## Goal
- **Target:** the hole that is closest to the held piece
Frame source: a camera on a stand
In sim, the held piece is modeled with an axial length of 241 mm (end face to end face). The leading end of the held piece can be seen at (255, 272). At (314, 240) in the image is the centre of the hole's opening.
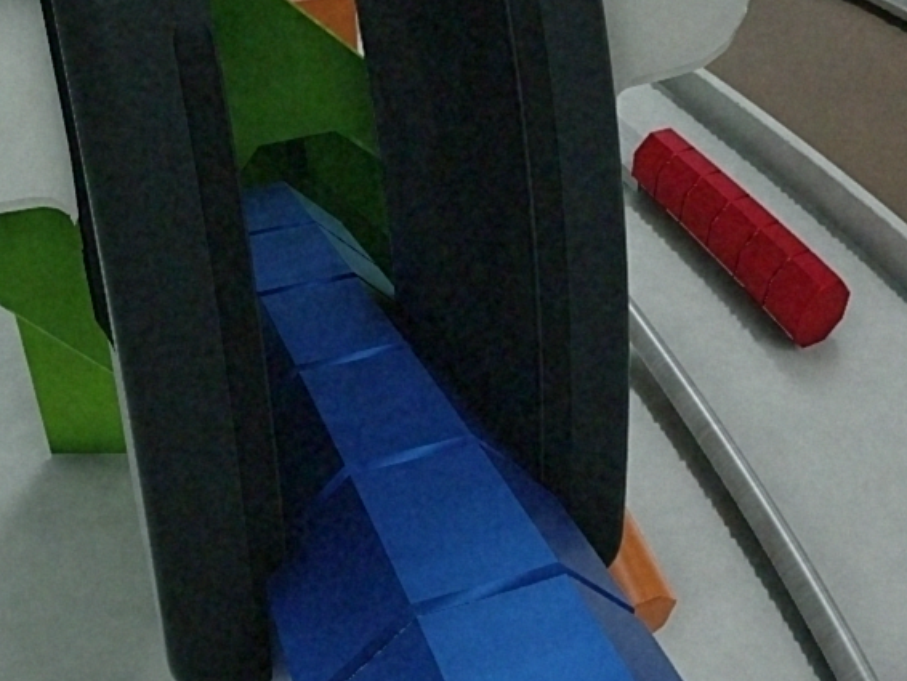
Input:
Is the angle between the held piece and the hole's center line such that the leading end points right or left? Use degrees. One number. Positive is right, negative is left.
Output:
0
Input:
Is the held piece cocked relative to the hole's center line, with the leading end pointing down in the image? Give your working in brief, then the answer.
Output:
Leading end at (255, 272)
30 mm back along its center line: (357, 470)
If it were straight, that would be at (365, 438)
The difference has a component of 32.2 px down in the image
At about 14.75 px/mm, that's 32.2 / 14.75 = 2.2 mm
Its back end leans asin(2.2 / 30) = 4° that way, so its leading end points up in the image
Answer: no
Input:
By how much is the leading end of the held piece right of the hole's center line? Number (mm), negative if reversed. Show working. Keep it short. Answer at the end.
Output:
Leading end at (255, 272), hole at (314, 240)
Gap along the axis ≈ 1.3 mm
Pushed straight in, it lands at (251, 268)
Its miss has a component of 60.3 px left
Scale that way ≈ 10.78 px/mm
Offset = 60.3 / 10.78 = 5.6 mm
Answer: -5.6
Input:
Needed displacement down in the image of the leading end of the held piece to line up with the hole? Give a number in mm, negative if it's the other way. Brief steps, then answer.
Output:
Leading end at (255, 272), hole at (314, 240)
Gap along the axis ≈ 1.3 mm
Pushed straight in, it lands at (251, 268)
Its miss has a component of 28.0 px down in the image
Scale that way ≈ 10.86 px/mm
Offset = 28.0 / 10.86 = 2.6 mm
Answer: -2.6
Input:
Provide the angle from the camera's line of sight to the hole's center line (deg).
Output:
24 deg
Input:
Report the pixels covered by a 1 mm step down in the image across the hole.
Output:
10.9
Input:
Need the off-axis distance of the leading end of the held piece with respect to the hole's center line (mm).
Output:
6.2 mm
